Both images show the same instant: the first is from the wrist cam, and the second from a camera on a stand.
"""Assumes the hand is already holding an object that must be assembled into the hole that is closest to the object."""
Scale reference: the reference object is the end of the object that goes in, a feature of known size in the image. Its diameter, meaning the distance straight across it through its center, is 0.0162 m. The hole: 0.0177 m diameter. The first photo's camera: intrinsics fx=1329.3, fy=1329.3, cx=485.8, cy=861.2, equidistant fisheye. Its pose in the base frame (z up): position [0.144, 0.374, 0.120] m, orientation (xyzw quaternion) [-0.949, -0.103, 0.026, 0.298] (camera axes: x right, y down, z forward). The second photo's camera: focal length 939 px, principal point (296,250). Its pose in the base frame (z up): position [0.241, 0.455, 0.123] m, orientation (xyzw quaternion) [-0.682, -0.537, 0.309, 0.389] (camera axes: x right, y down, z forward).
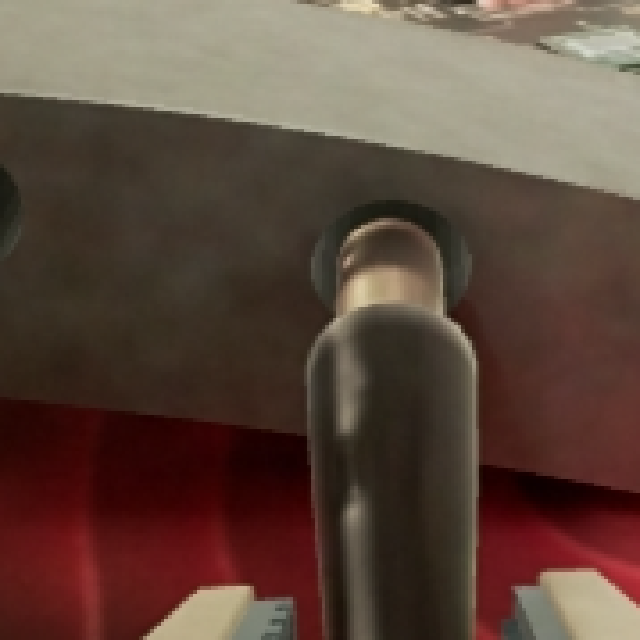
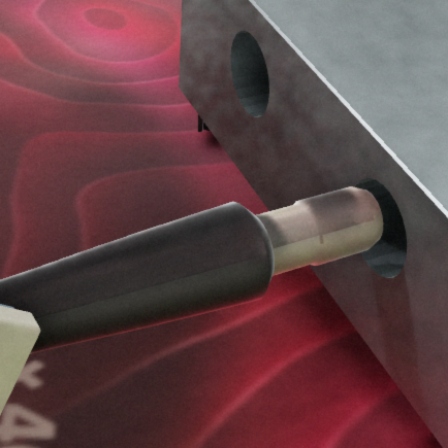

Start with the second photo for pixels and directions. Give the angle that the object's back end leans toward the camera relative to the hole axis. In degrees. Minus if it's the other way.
0.0

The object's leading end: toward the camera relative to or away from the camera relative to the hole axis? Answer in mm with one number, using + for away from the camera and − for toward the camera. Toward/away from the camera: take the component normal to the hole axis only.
-1.5

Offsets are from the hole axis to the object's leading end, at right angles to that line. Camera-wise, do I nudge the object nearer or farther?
farther
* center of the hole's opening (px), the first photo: (391,269)
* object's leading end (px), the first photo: (389,254)
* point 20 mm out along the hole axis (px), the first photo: (391,366)
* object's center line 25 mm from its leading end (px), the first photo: (389,381)
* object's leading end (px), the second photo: (368,215)
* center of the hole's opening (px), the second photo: (377,228)
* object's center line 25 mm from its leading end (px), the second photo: (235,252)
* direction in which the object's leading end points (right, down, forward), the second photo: [0.88, -0.25, 0.41]
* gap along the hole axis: 1.9 mm
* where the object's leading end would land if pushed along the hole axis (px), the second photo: (377,213)
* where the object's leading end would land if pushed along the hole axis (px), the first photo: (389,246)
